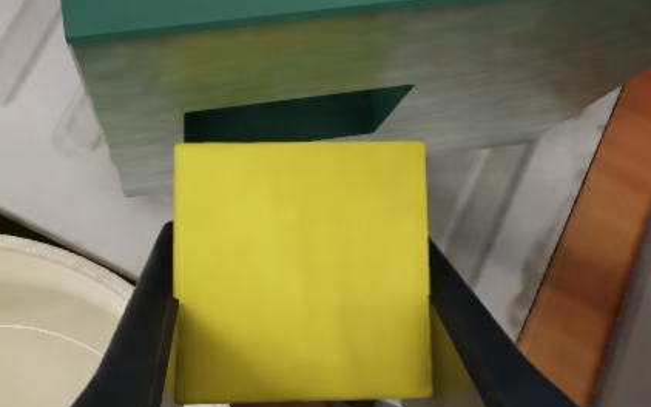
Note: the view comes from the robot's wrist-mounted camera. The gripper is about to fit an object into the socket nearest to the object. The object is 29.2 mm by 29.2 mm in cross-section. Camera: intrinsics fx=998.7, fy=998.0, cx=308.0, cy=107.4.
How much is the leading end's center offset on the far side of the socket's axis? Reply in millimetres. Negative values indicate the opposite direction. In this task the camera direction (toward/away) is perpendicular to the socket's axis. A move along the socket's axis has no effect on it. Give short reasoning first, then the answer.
Leading end at (293, 154), socket at (290, 124)
Gap along the axis ≈ 6.1 mm
Pushed straight in, it lands at (285, 108)
Its miss has a component of 16.0 px to the near side
Scale that way ≈ 1.56 px/mm
Offset = 16.0 / 1.56 = 10.3 mm
Answer: -10.3

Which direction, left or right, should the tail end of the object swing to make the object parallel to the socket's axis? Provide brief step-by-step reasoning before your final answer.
Leading end at (293, 154)
20 mm back along its center line: (295, 311)
If it were straight, that would be at (317, 309)
The difference has a component of 22.1 px left
At about 7.93 px/mm, that's 22.1 / 7.93 = 2.8 mm
Its tail end leans asin(2.8 / 20) = 8° that way, so its leading end points right
Answer: Right

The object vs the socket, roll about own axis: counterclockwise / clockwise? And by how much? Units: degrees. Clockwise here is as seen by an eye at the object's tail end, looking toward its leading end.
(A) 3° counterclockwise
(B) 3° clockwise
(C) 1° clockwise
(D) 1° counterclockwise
A

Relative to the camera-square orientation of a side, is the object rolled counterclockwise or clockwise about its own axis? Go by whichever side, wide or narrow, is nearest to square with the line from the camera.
Clockwise

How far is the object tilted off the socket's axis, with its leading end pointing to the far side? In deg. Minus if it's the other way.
-4

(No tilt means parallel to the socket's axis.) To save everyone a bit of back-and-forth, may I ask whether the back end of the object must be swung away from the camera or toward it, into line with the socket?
Toward
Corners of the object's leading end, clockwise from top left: (173, 142), (426, 140), (387, 163), (184, 165)
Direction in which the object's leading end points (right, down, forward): [-0.02, -0.99, 0.15]
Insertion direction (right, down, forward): [-0.16, -0.96, 0.22]
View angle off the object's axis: 84°
